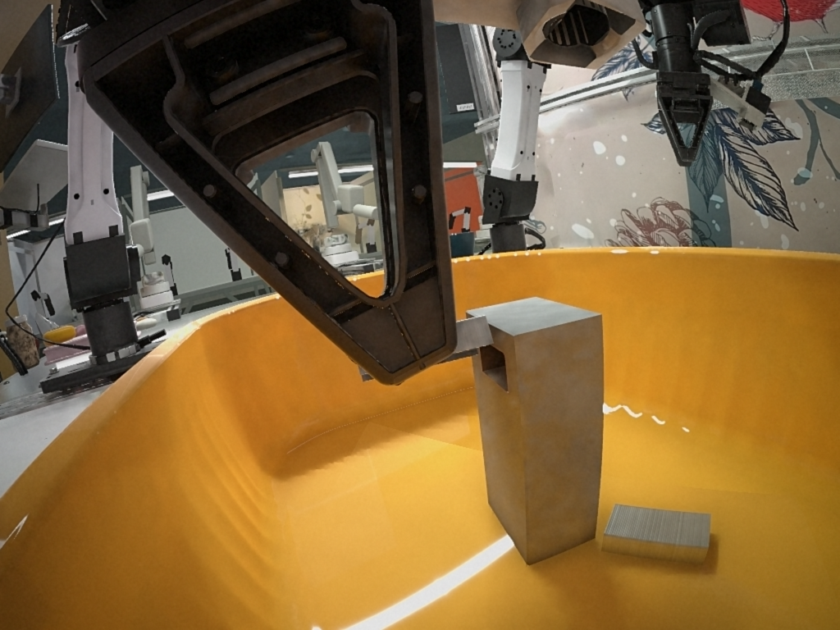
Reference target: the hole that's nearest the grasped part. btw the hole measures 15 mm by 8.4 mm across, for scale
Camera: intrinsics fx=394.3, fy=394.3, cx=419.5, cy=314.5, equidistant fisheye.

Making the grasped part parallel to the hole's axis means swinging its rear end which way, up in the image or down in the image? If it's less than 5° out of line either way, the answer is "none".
none
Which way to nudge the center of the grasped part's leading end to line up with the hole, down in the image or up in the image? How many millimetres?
6.3 mm down
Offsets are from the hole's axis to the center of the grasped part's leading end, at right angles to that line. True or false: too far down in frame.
False
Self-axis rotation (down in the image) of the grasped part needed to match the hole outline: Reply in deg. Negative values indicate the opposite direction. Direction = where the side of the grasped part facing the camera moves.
25
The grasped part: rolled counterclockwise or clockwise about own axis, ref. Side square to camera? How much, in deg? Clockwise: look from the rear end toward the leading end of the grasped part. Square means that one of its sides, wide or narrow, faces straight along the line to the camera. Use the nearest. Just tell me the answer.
9° counterclockwise
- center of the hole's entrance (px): (492,363)
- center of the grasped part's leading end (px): (481,335)
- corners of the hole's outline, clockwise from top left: (478,337), (504,353), (508,393), (482,371)
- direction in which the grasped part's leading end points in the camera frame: [0.96, -0.21, 0.16]
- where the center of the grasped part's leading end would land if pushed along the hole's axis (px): (486,334)
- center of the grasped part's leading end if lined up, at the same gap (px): (487,364)
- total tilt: 1°
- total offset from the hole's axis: 6.3 mm
